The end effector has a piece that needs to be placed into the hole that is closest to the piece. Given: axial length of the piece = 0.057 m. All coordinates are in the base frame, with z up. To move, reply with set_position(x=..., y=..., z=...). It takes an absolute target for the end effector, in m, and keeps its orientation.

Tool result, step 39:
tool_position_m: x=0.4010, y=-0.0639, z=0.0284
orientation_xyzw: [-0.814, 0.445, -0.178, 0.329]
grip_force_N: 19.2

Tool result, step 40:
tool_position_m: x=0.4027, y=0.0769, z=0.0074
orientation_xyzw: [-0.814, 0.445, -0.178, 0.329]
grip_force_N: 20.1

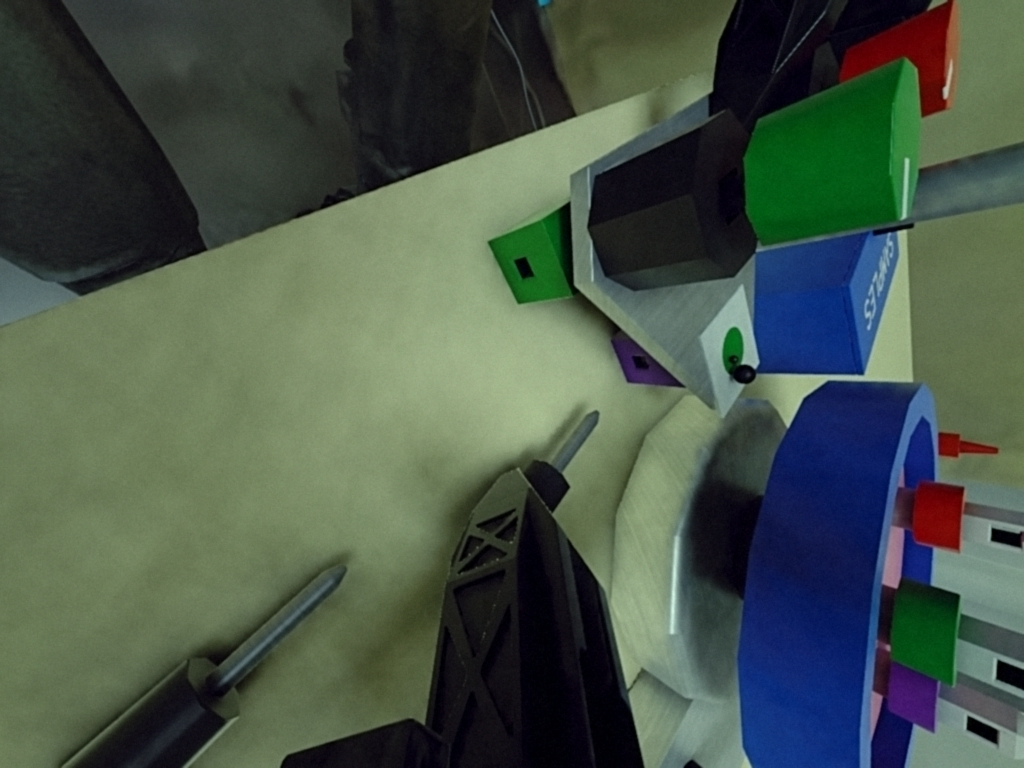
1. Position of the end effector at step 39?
x=0.4010, y=-0.0639, z=0.0284

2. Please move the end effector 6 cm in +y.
set_position(x=0.4027, y=0.1369, z=0.0074)
